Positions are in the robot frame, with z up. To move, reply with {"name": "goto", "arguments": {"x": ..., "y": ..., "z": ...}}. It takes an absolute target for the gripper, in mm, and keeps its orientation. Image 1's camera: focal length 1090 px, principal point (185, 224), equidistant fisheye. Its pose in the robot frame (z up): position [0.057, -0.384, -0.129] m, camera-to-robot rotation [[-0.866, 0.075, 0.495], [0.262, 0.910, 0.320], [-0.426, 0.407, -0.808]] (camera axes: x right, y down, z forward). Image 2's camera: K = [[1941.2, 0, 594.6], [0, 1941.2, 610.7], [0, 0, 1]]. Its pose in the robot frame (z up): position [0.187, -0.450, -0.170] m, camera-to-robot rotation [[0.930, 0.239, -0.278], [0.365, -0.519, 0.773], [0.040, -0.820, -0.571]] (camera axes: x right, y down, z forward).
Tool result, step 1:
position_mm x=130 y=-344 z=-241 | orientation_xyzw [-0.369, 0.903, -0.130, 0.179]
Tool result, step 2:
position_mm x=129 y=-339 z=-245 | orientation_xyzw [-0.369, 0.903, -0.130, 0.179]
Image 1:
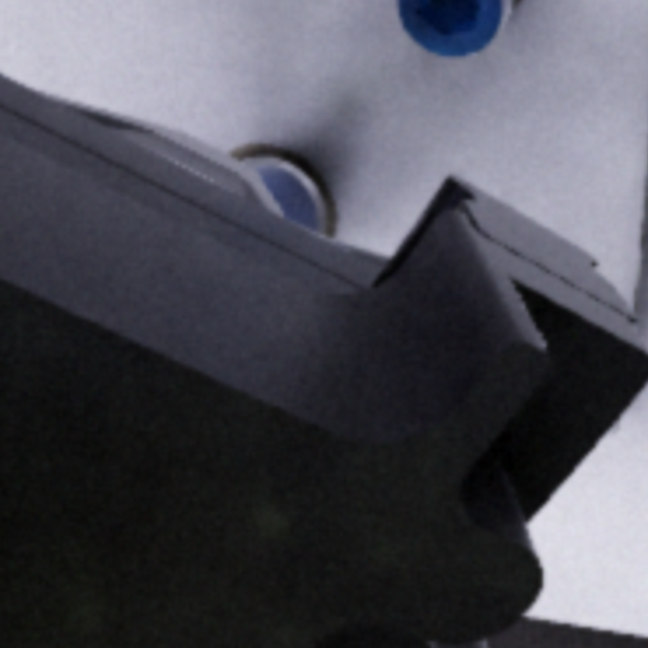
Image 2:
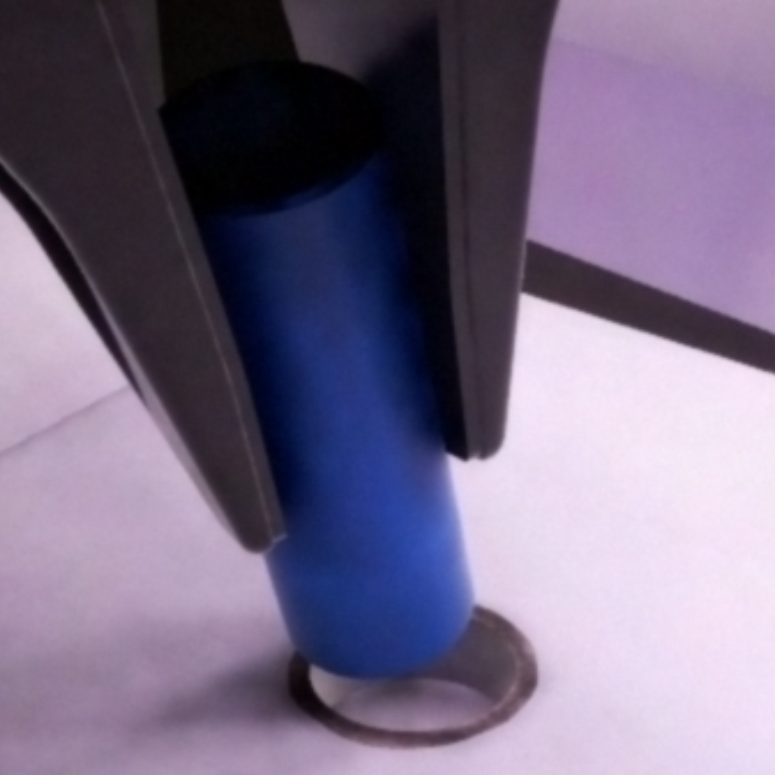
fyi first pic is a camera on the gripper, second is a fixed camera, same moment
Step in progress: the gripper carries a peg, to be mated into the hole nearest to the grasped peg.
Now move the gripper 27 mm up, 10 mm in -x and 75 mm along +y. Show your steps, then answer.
Now at x=129 y=-339 z=-245
Move by x=-10 y=75 z=27
x: 129 - 10 = 119
y: -339 + 75 = -264
z: -245 + 27 = -218
Final answer: {"name": "goto", "arguments": {"x": 119, "y": -264, "z": -218}}
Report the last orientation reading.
[-0.369, 0.903, -0.130, 0.179]
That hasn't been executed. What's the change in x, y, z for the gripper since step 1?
x=-1 y=5 z=-4
